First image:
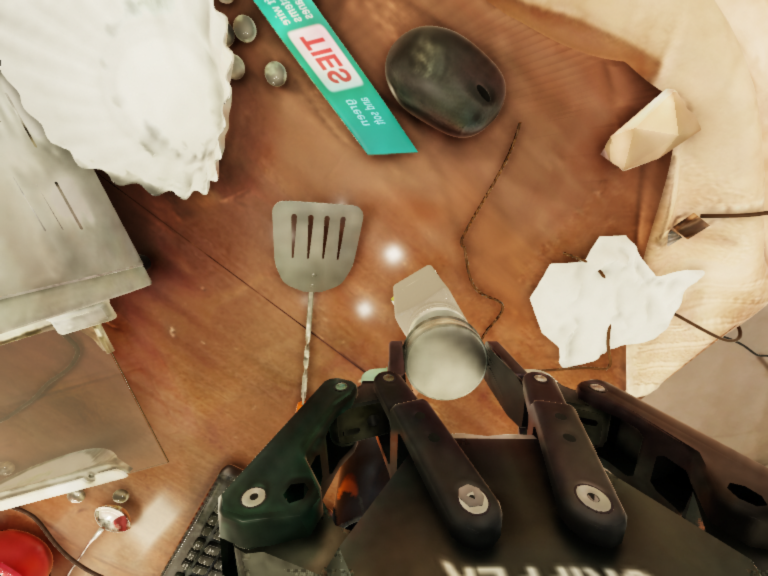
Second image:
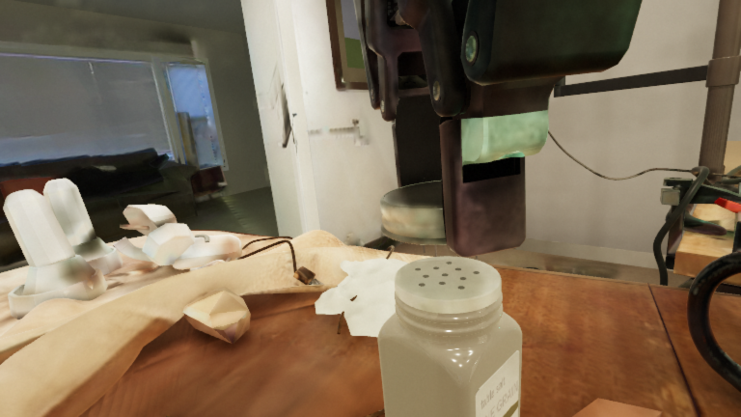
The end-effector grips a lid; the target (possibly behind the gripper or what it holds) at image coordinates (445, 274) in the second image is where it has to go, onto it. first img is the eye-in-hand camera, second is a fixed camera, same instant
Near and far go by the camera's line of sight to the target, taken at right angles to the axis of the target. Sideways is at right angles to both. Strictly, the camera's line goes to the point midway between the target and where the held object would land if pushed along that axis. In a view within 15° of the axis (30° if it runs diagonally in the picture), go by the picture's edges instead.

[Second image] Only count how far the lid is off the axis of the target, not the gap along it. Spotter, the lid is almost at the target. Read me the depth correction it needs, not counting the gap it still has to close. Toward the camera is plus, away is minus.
-3.1 mm

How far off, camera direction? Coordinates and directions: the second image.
3.1 mm too close to the camera.

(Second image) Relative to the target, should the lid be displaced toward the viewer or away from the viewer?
Away from the viewer

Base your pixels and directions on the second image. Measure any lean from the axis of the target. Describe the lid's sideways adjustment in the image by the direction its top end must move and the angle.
Right, 2°
